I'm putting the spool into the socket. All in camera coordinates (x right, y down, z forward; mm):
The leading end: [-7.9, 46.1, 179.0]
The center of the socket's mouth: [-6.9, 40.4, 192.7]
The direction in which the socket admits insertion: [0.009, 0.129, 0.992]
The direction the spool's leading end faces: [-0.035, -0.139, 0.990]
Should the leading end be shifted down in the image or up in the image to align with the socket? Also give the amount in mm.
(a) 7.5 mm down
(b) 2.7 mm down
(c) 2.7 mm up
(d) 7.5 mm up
d

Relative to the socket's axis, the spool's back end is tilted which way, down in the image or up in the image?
down

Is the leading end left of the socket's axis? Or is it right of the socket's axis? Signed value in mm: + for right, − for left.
-0.9

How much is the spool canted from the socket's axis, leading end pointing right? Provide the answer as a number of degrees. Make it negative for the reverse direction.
-2
